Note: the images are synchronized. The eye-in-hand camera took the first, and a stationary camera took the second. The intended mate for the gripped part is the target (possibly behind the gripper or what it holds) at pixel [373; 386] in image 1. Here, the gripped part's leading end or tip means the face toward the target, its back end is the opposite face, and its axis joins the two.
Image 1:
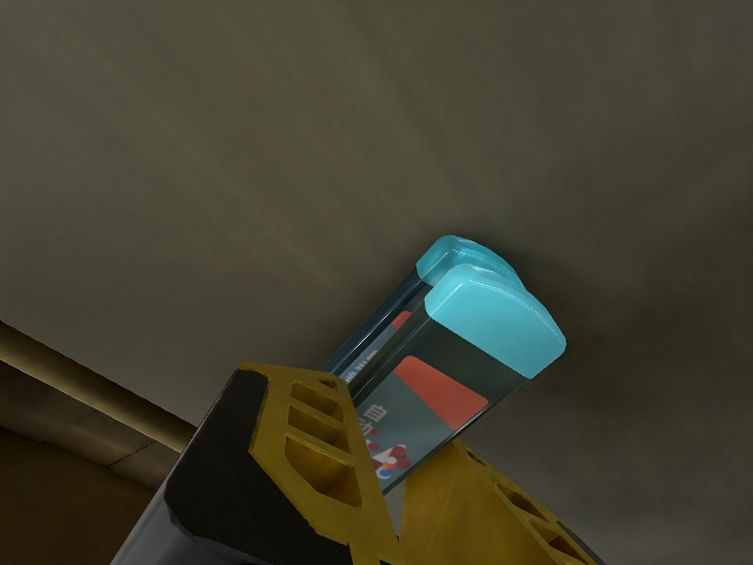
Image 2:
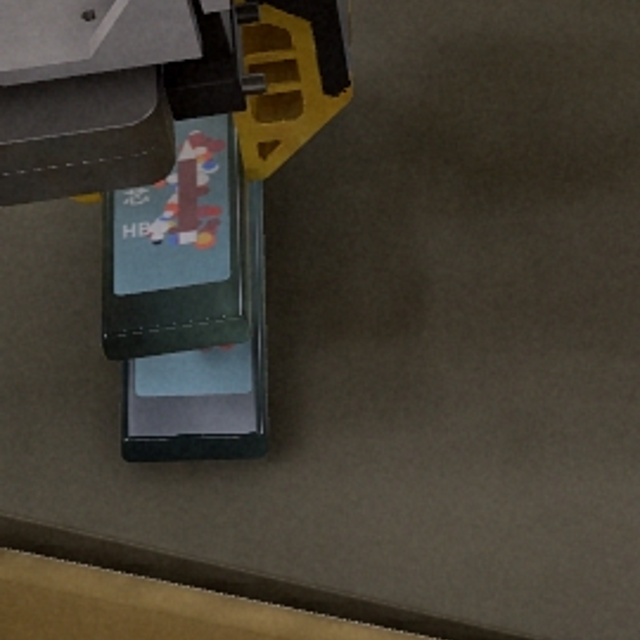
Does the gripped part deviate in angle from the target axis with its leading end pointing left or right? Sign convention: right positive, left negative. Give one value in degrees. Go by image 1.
+4

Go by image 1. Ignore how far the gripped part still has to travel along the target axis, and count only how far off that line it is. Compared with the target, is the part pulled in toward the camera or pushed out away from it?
Pulled in

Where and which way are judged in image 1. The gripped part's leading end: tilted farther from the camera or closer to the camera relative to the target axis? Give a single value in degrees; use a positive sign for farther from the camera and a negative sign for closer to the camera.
+9

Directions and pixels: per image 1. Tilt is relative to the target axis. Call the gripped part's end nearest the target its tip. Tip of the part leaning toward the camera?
No

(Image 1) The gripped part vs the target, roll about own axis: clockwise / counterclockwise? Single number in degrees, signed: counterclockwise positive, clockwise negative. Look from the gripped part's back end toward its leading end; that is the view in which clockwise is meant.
0

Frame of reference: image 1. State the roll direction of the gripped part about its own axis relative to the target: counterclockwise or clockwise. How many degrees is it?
0 deg
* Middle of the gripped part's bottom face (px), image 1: (374, 425)
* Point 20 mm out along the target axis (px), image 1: (375, 444)
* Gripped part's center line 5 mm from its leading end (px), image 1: (373, 440)
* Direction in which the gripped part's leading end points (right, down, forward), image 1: [0.04, -0.48, 0.88]
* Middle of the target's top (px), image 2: (192, 248)
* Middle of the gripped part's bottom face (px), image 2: (178, 184)
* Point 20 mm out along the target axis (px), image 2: (189, 180)
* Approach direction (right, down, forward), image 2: [-0.05, 0.72, 0.69]
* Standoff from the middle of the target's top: 0.016 m
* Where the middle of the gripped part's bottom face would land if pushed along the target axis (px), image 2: (180, 238)
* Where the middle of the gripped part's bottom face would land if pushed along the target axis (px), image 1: (373, 378)

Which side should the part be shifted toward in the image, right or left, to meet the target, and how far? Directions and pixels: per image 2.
Right, 2 mm

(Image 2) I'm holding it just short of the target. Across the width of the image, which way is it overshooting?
To the left.

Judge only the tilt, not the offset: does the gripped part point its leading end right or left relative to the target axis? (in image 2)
Right

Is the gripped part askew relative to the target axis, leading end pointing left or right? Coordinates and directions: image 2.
Right
